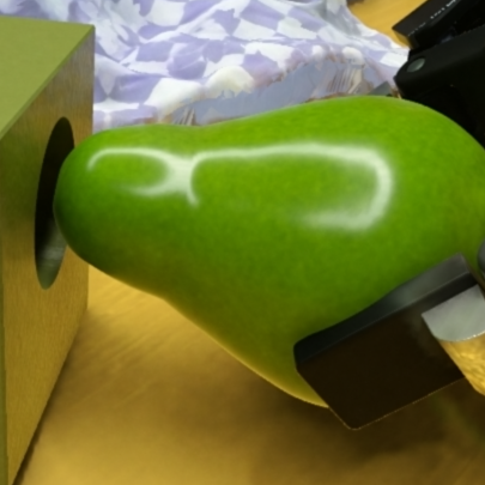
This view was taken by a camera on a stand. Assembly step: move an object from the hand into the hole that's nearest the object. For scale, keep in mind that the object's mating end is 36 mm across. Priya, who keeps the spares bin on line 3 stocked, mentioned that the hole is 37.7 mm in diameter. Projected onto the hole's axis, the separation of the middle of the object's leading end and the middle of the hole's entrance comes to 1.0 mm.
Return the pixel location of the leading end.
(56, 185)
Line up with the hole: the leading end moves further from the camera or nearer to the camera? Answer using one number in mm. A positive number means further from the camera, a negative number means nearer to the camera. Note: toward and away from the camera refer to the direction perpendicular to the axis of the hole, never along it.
6.5
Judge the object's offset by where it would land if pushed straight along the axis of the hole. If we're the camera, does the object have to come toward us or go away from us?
away from us
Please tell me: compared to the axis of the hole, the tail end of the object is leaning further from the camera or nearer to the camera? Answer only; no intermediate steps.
further
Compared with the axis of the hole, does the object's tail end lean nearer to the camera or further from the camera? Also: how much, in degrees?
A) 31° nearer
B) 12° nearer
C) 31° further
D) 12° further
D
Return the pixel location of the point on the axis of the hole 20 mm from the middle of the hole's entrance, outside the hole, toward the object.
(146, 215)
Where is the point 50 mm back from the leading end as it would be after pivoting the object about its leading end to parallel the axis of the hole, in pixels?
(293, 213)
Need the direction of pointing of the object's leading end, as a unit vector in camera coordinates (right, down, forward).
[-0.97, -0.21, -0.12]
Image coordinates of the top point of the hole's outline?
(65, 117)
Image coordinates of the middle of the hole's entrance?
(56, 204)
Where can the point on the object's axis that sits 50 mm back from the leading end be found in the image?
(281, 238)
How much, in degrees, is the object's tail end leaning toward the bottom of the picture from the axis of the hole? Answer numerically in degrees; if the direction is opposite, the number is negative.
6
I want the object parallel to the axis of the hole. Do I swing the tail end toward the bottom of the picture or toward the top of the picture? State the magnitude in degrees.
up, 6°
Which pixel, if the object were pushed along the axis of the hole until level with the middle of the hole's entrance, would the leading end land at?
(51, 185)
